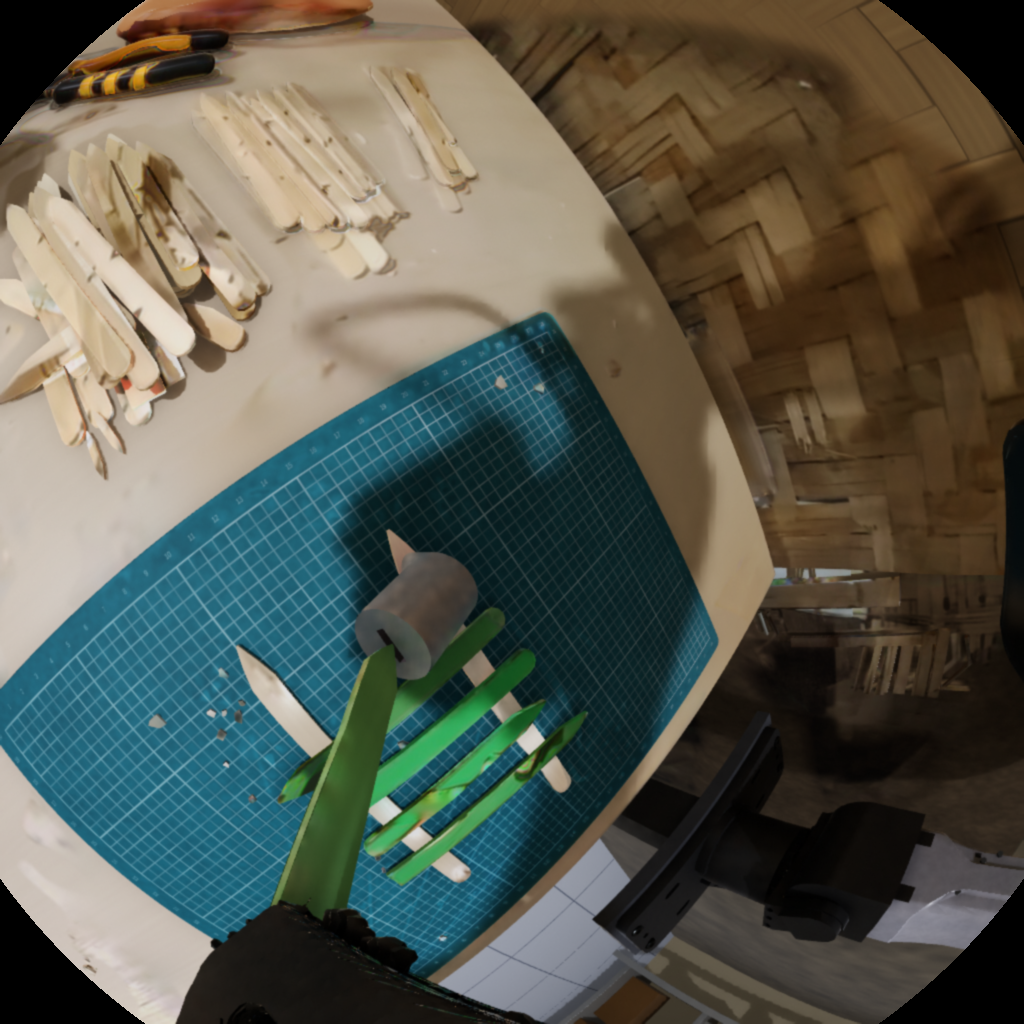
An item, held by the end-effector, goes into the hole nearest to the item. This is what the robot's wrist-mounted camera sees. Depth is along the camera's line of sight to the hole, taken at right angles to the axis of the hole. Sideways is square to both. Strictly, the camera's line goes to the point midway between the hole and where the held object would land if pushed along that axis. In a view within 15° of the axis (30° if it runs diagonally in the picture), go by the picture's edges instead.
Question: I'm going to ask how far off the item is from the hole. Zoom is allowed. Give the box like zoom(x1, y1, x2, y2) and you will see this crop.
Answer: zoom(260, 560, 440, 740)
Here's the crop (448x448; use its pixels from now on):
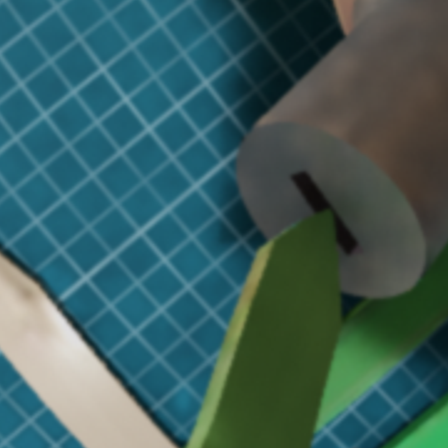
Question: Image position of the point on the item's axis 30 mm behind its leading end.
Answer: (263, 383)
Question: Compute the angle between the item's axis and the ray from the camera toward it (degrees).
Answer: 30°
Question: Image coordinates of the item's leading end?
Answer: (324, 215)
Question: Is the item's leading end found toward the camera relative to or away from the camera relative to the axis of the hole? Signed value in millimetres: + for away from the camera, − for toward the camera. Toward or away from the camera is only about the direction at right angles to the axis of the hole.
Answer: -0.7
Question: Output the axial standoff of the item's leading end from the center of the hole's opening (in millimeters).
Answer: 0.8 mm
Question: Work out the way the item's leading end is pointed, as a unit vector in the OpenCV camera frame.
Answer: [-0.09, -0.18, 0.98]
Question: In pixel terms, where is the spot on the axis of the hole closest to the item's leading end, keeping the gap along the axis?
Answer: (322, 219)
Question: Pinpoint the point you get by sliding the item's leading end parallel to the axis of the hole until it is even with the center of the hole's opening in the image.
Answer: (327, 210)
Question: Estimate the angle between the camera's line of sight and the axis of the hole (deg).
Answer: 54°
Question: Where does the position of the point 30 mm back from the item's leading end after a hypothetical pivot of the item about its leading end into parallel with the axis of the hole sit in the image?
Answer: (155, 413)
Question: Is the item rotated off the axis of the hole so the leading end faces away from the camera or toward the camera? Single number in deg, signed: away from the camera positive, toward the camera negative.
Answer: 25
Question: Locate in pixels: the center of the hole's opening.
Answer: (326, 214)
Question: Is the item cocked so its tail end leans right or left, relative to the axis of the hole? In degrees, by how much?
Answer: Right, 10°
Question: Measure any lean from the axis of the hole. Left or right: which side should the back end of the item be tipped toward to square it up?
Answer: Left
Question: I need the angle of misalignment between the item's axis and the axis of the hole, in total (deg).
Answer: 27°
